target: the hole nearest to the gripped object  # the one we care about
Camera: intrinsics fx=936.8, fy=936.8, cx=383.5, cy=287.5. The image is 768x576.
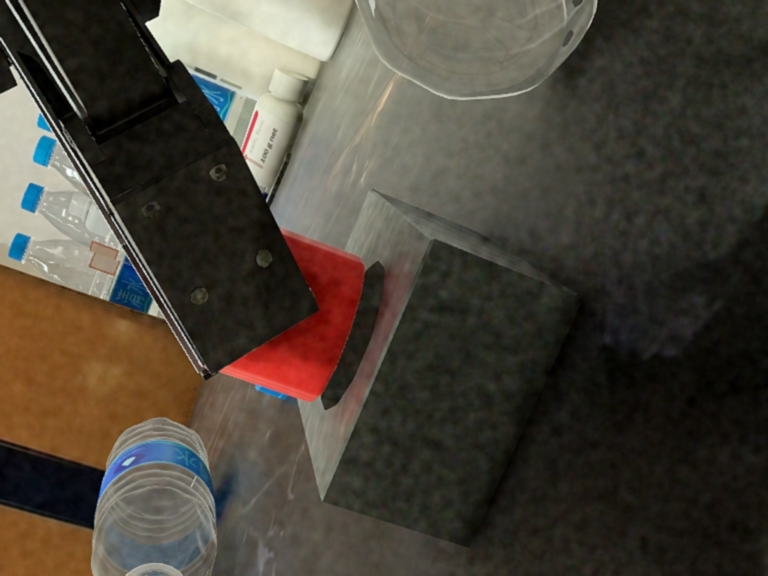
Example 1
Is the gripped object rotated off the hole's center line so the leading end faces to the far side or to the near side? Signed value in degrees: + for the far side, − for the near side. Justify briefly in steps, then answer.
Leading end at (339, 330)
10 mm back along its center line: (299, 316)
If it were straight, that would be at (299, 315)
The difference has a component of 0.5 px to the far side
At about 0.73 px/mm, that's 0.5 / 0.73 = 0.7 mm
Its rear end leans asin(0.7 / 10) = 4° that way, so its leading end points to the near side
Final answer: -4
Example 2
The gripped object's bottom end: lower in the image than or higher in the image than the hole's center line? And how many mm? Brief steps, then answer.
Leading end at (339, 330), hole at (351, 334)
Gap along the axis ≈ 3.1 mm
Pushed straight in, it lands at (351, 334)
Its miss has a component of 0.0 px toward the top of the picture
Scale that way ≈ 4.26 px/mm
Offset = 0.0 / 4.26 = 0.0 mm
Final answer: 0.0 mm
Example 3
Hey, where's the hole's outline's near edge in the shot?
(369, 341)
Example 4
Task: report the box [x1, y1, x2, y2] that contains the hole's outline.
[320, 261, 384, 410]
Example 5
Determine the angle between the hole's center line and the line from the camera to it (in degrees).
77
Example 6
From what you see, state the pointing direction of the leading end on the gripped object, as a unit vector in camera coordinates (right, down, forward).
[0.93, 0.32, 0.17]
